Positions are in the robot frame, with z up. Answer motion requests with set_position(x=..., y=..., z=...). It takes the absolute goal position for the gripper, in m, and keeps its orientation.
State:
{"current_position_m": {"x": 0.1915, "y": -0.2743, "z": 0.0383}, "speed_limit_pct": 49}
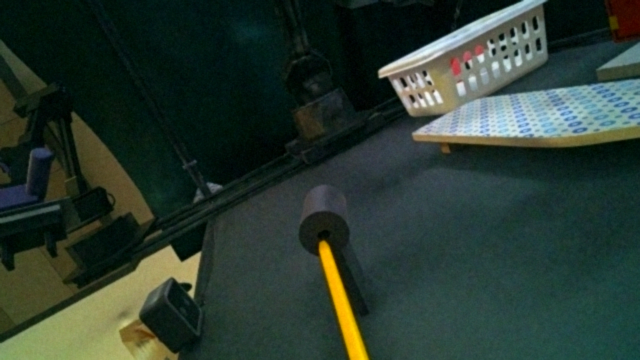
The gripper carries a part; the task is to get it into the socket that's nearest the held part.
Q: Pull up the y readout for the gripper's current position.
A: -0.2743 m
